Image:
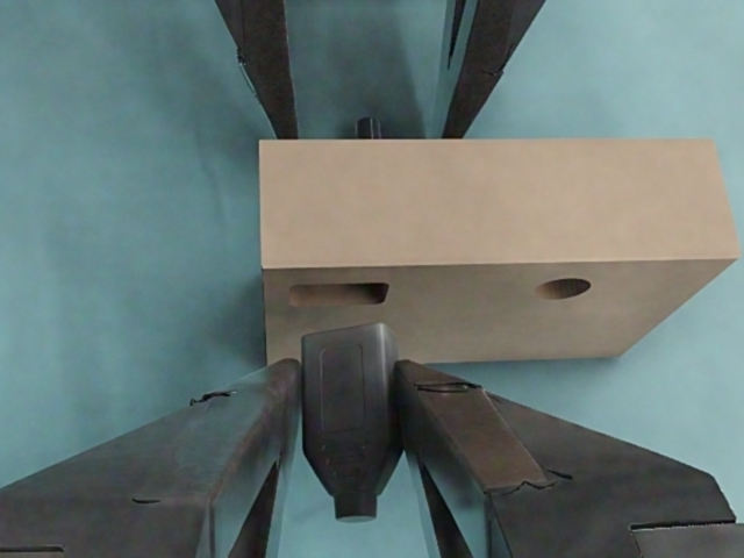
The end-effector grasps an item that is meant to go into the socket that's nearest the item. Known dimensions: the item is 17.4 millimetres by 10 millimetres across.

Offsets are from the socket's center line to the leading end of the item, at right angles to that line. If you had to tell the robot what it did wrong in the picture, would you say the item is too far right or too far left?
I'd say it's too far right.
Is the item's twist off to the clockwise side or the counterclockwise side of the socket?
counterclockwise
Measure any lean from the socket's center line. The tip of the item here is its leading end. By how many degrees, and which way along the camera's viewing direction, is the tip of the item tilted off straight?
3° away from the camera
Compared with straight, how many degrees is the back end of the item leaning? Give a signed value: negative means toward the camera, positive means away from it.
-3°
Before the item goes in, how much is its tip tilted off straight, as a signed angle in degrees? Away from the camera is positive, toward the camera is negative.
+3°
